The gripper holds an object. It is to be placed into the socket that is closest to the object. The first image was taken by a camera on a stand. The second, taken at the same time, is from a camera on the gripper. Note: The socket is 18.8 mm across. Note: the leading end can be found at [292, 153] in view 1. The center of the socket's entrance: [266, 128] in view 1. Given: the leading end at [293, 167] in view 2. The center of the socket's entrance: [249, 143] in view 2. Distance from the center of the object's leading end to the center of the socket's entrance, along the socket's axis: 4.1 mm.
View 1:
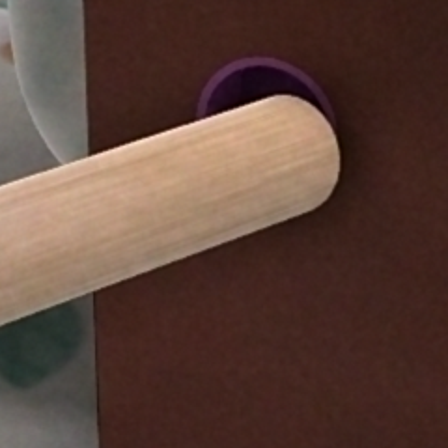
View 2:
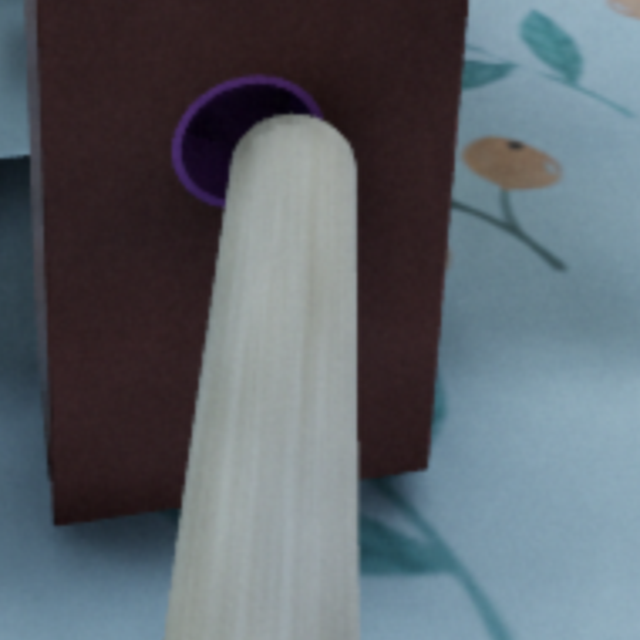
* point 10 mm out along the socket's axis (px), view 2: [263, 186]
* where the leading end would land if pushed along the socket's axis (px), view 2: [287, 150]
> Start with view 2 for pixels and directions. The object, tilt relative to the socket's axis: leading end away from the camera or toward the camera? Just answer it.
away
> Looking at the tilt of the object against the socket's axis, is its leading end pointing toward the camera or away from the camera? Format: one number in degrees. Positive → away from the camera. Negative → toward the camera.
+10
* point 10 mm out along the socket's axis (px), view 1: [242, 151]
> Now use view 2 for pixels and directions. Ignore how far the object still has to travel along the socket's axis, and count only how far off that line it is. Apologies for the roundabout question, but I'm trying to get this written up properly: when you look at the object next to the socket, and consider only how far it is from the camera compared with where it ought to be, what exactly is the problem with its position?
It's too far from the camera
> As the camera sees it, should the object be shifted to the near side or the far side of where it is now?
the near side
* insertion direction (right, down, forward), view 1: [0.37, -0.33, 0.87]
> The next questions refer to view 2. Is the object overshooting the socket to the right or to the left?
right
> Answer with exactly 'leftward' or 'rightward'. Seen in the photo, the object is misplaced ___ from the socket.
rightward
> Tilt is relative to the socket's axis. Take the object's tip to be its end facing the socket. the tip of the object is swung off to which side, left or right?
right
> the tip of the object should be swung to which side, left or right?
left
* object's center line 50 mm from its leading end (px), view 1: [85, 225]
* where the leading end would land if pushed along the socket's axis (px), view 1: [302, 143]
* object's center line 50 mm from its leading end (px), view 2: [278, 403]
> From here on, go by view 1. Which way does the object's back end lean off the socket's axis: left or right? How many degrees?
left, 14°
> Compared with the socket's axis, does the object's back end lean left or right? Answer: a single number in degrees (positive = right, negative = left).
-14
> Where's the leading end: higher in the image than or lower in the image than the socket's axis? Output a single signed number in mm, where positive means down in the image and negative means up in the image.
+2
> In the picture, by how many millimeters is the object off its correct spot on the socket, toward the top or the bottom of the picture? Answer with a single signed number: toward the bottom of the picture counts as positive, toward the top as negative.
+2 mm
